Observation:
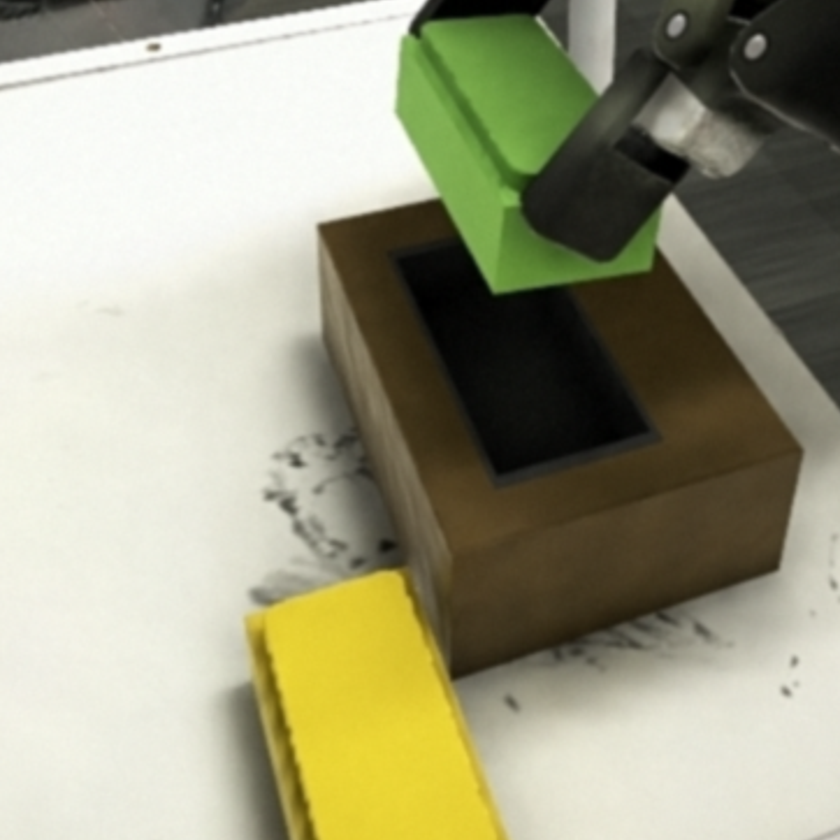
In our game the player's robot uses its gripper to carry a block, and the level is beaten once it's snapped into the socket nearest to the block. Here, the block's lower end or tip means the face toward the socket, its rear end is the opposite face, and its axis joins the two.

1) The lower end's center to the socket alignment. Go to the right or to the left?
right

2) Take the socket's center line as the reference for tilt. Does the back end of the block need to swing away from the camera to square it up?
No

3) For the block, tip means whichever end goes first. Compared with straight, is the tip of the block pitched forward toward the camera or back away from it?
The tip is pitched forward toward the camera.

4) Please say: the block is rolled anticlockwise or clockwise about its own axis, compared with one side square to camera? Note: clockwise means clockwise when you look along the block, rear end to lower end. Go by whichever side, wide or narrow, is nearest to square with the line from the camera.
anticlockwise

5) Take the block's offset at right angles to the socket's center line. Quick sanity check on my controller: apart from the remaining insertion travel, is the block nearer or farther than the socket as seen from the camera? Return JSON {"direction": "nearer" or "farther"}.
{"direction": "farther"}

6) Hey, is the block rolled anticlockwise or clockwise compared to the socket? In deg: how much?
clockwise, 1.0°

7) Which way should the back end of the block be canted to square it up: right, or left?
It should be canted left.

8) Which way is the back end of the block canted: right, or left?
It's canted right.
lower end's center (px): (512, 185)
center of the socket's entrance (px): (514, 338)
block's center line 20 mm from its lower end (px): (523, 101)
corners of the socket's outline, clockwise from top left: (395, 258), (528, 228), (651, 431), (496, 475)
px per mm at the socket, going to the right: 4.7
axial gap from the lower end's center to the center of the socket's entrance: 34.6 mm
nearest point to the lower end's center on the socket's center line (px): (520, 211)
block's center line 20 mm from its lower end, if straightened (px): (516, 105)
